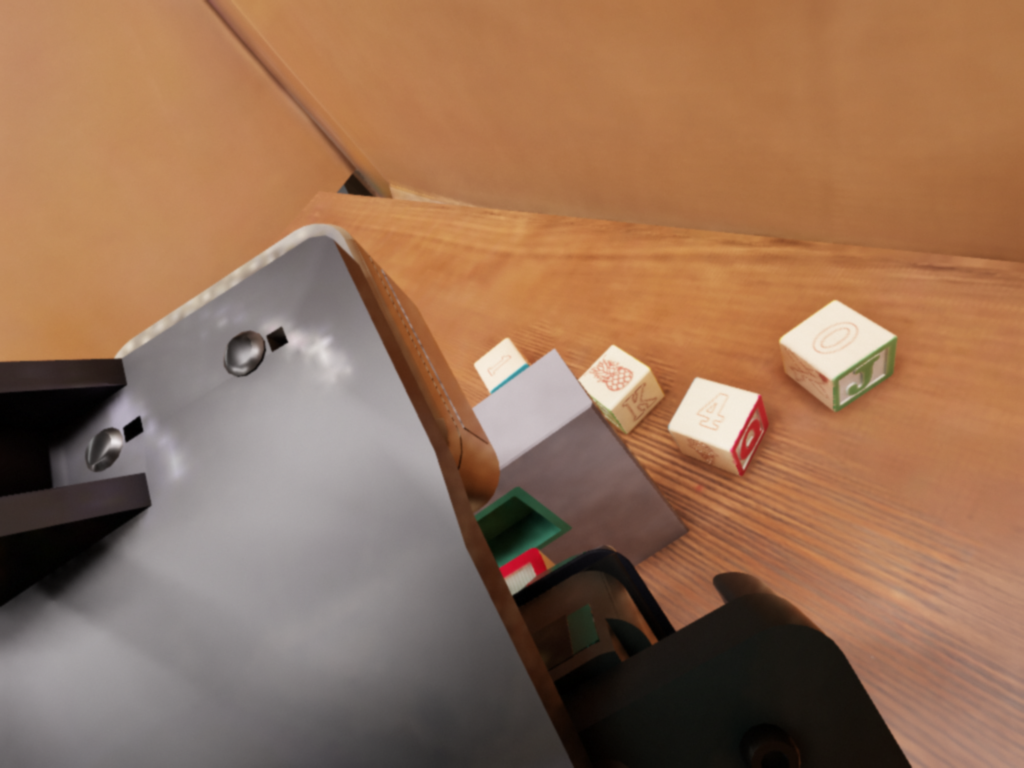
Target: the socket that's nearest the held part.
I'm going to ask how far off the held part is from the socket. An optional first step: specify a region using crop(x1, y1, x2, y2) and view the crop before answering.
crop(350, 420, 620, 690)
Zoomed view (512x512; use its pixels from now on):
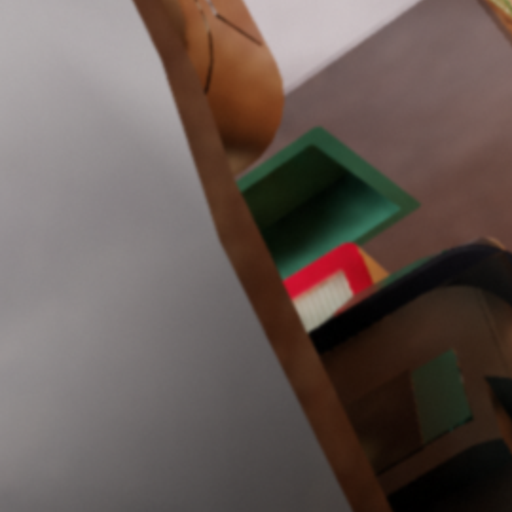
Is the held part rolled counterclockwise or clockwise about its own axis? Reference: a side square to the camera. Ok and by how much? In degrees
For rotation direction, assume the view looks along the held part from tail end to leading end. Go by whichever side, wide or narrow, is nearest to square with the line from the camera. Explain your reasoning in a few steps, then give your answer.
Across its leading end, its midline runs from (244, 359) to (389, 269)
Square to the camera, that would run from (234, 349) to (395, 280)
So it's rolled about 17° counterclockwise
=> Counterclockwise, 17°
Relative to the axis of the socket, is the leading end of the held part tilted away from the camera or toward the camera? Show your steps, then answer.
If it were straight, the held part would be seen about 66° from end-on
It's seen about 63° from end-on
Its tail end leans 66 - 63 = 3° toward the camera, so its leading end points away from the camera
=> Away
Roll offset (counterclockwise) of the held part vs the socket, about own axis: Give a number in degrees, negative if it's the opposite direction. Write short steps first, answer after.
Across its leading end, its midline runs from (244, 359) to (389, 269)
Matched to the socket, that would run from (247, 361) to (386, 267)
So it's rolled about 4° clockwise
=> -4
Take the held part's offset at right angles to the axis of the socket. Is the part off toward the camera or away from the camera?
toward the camera
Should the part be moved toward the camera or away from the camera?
away from the camera
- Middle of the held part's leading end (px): (316, 314)
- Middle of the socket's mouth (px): (283, 230)
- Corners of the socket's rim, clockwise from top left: (149, 255), (312, 143), (401, 209), (258, 304)
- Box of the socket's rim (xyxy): [149, 143, 401, 304]
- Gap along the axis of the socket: 18.2 mm
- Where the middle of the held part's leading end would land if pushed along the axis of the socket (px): (281, 223)
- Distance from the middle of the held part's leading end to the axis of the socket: 2.7 mm
